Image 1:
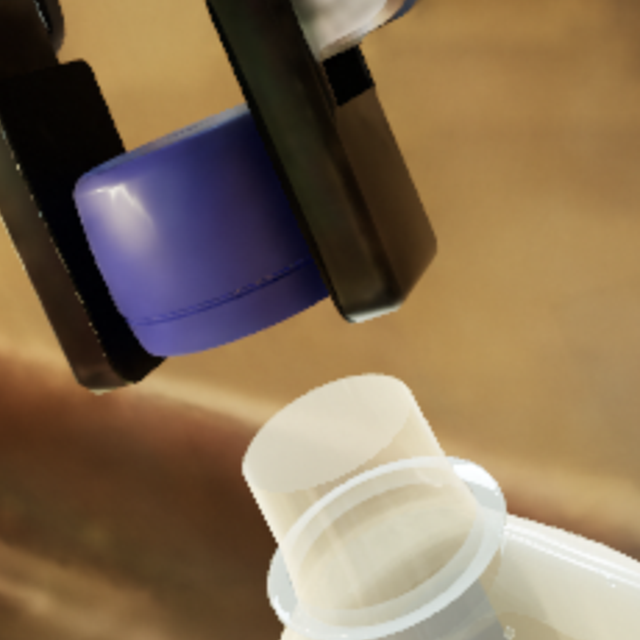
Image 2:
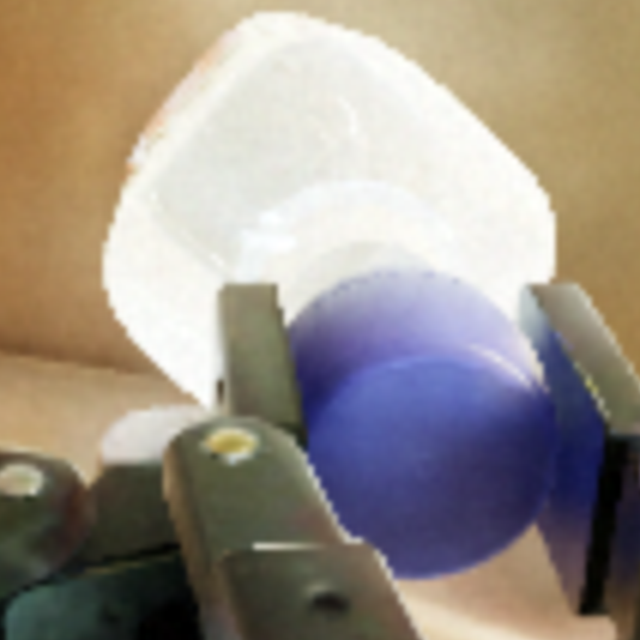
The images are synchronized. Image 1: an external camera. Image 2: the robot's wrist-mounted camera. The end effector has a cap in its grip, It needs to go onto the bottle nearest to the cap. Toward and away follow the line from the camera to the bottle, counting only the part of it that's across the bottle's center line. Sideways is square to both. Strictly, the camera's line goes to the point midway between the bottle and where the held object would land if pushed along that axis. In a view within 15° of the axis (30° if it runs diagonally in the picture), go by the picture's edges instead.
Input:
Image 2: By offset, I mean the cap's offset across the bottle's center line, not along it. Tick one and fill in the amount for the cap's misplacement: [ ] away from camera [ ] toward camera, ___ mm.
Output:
Away from camera, 1.7 mm
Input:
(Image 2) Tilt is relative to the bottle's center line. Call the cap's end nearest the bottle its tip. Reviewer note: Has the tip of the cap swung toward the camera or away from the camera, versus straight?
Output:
The tip has swung 9° toward the camera.
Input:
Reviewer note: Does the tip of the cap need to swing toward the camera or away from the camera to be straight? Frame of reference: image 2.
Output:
The tip needs to swing 9° away from the camera.
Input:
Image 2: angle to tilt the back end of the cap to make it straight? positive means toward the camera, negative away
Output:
+9°
